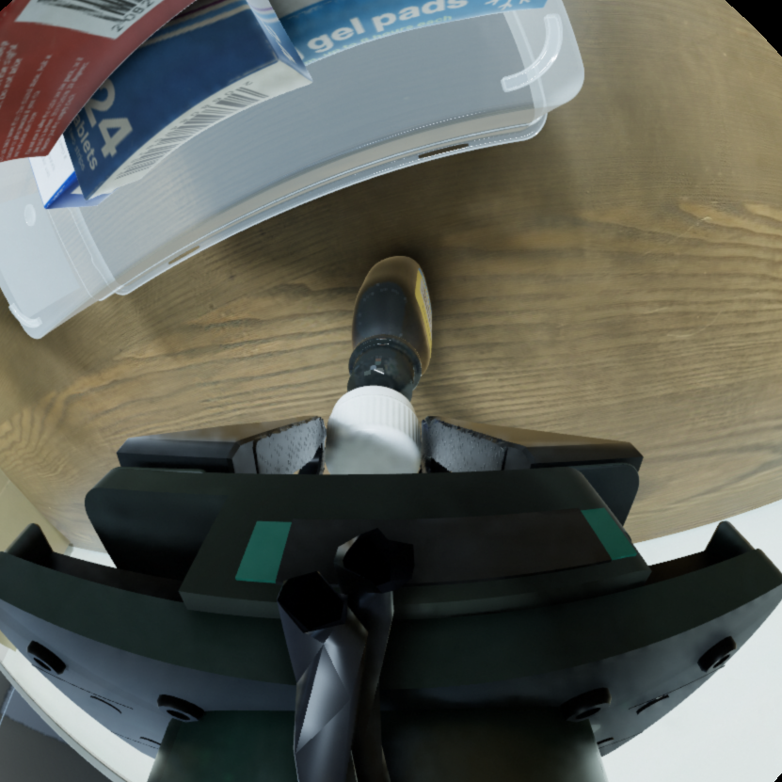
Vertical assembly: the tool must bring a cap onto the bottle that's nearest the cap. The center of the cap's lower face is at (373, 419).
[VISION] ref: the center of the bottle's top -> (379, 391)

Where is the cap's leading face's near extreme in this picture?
(381, 385)
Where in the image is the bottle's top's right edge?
(411, 399)
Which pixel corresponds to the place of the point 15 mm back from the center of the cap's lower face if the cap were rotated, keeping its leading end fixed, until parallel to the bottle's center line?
(366, 450)
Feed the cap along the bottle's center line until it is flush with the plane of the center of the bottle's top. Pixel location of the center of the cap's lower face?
(379, 397)
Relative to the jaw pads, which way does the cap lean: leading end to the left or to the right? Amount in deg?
1° right
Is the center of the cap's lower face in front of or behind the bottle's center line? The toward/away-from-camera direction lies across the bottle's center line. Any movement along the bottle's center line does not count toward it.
Behind
